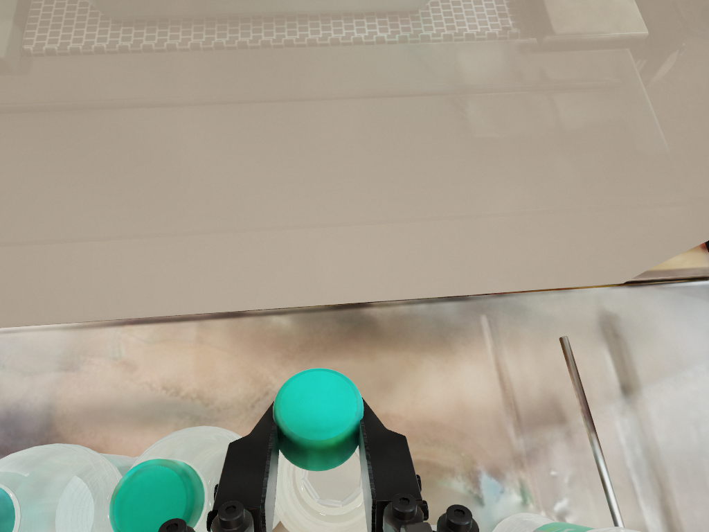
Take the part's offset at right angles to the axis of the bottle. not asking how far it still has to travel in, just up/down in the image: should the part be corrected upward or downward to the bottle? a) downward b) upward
a

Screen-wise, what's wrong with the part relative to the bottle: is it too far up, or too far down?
It's too far up on the screen.

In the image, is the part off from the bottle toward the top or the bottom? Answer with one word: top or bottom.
top

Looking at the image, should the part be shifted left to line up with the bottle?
No

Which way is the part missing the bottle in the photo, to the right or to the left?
It's missing it to the left.

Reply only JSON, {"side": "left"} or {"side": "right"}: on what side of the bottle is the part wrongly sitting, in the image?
{"side": "left"}

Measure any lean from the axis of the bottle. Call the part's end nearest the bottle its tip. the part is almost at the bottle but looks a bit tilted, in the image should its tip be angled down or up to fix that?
its tip should be angled up.

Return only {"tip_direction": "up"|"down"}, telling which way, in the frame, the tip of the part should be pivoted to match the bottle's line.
{"tip_direction": "up"}
